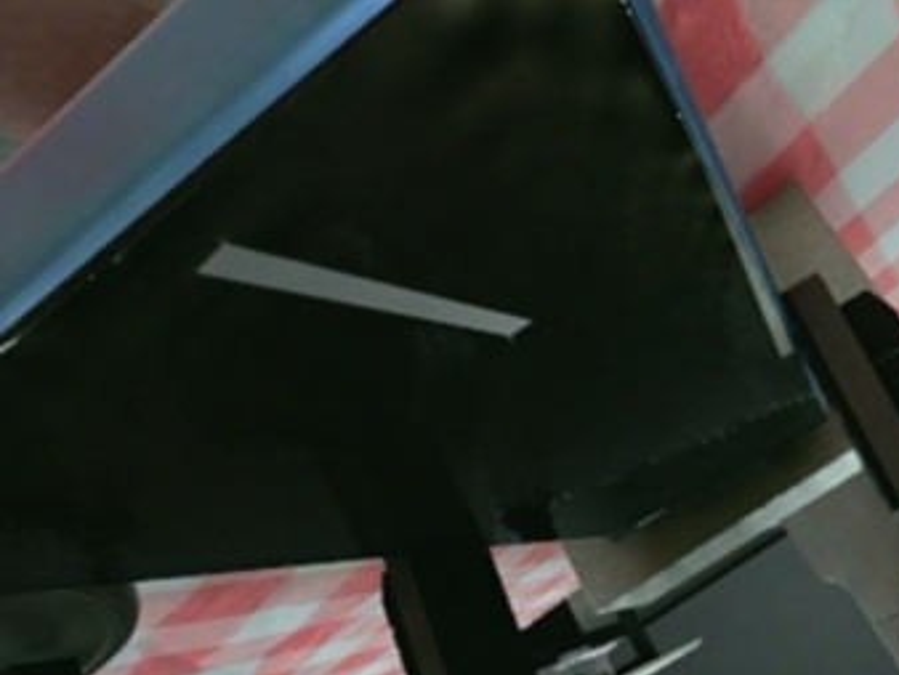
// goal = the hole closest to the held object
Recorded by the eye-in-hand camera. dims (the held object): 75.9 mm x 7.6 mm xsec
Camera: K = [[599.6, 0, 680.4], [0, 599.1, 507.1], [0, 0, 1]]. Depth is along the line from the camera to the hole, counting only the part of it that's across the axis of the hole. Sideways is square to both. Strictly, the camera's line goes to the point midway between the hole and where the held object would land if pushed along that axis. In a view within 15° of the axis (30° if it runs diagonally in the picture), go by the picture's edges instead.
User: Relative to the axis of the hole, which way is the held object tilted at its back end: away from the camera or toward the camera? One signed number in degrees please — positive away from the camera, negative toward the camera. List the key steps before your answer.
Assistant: If it were straight, the held object would be seen about 18° from end-on
It's seen about 14° from end-on
Its back end leans 18 - 14 = 4° toward the camera, so its leading end points away from the camera
So: -4
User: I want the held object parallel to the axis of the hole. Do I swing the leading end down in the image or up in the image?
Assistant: down
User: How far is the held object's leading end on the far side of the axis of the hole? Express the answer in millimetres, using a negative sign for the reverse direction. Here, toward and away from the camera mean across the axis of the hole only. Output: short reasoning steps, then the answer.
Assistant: Leading end at (714, 470), hole at (704, 468)
Gap along the axis ≈ 1.1 mm
Pushed straight in, it lands at (715, 470)
Its miss has a component of 10.7 px toward the camera
Scale that way ≈ 3.1 px/mm
Offset = 10.7 / 3.1 = 3.5 mm
So: -3.5
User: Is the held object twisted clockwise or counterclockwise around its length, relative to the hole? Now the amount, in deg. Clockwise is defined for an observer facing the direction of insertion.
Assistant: 6° clockwise
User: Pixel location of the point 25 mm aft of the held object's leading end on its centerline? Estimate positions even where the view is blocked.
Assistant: (690, 464)
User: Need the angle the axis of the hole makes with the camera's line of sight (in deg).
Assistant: 19
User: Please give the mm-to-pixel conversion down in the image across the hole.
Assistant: 3.3
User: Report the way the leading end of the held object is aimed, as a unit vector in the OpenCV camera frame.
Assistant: [0.30, 0.00, 0.96]
